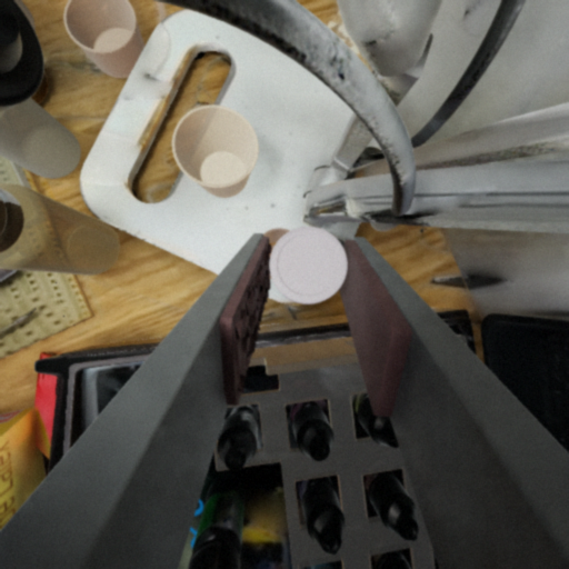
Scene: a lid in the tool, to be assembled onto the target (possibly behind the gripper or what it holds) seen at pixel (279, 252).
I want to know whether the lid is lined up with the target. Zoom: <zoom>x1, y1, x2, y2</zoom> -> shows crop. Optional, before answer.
<zoom>230, 170, 380, 320</zoom>
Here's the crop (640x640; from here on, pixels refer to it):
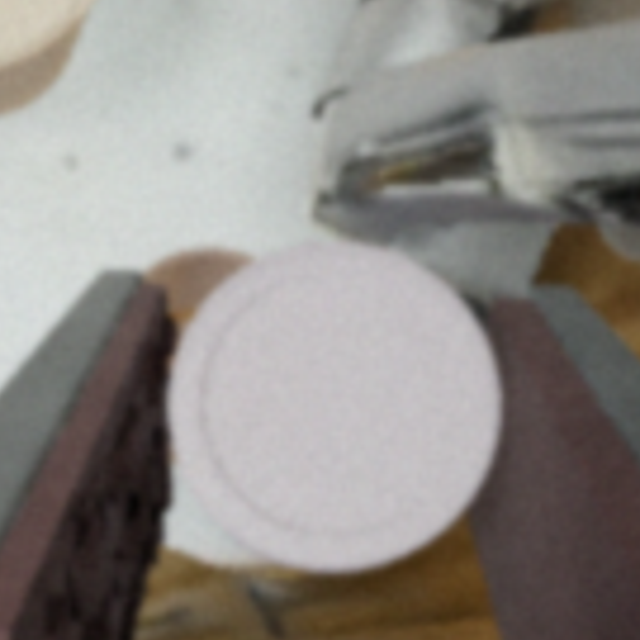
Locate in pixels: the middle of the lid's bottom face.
(330, 414)
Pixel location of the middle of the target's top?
(212, 350)
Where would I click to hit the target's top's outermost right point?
(316, 351)
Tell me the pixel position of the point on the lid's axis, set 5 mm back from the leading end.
(334, 403)
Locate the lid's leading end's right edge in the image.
(490, 412)
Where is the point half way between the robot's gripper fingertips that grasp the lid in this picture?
(327, 402)
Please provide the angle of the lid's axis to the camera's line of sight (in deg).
9°
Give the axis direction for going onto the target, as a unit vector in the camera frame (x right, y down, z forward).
[-0.09, 0.03, 1.00]
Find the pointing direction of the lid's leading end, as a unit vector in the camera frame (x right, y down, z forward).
[0.03, 0.09, 1.00]
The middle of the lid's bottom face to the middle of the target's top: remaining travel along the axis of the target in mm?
Unclear from nearly end-on: about 24 to 37 mm. A look from the side would help.
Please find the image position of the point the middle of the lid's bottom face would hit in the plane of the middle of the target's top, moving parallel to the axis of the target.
(274, 444)
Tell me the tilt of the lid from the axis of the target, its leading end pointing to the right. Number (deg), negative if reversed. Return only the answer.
+7
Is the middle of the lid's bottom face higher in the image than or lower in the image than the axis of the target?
lower
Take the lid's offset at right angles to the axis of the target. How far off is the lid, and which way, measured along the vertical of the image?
9.6 mm toward the bottom
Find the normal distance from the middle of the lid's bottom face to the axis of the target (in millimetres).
11.6 mm
